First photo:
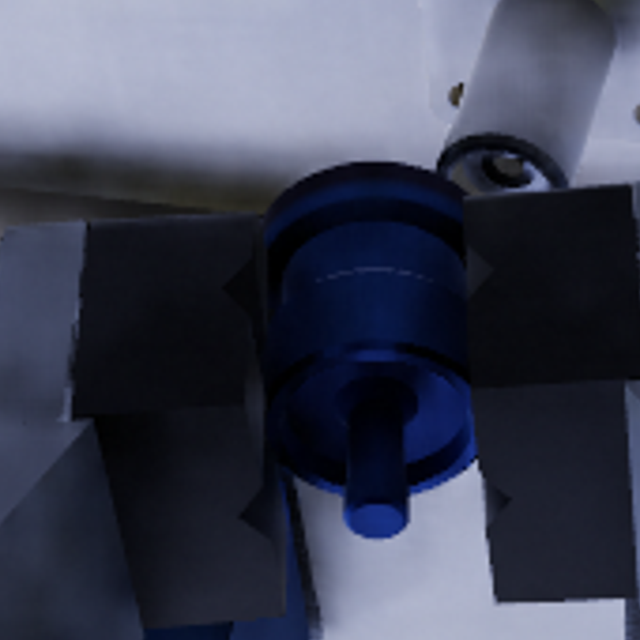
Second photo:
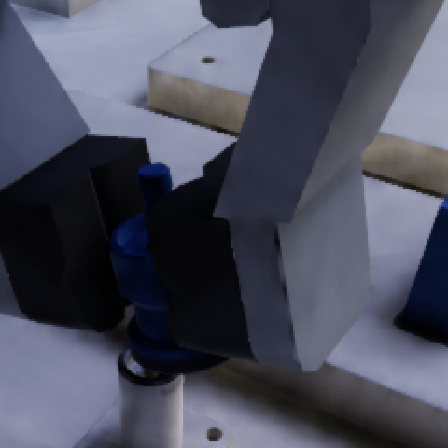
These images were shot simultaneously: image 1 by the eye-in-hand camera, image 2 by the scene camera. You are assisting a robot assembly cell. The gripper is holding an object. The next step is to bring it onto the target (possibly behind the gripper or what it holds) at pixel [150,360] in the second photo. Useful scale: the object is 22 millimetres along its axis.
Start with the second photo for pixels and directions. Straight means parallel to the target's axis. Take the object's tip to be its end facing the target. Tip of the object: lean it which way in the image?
Left

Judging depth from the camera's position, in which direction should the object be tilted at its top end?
Toward the camera's position

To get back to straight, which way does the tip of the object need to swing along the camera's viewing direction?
Away from the camera

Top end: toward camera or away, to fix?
toward

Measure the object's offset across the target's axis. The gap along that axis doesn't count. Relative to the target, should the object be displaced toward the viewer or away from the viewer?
Away from the viewer

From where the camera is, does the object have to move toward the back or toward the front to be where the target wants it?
back

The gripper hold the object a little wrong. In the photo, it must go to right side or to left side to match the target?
Left side
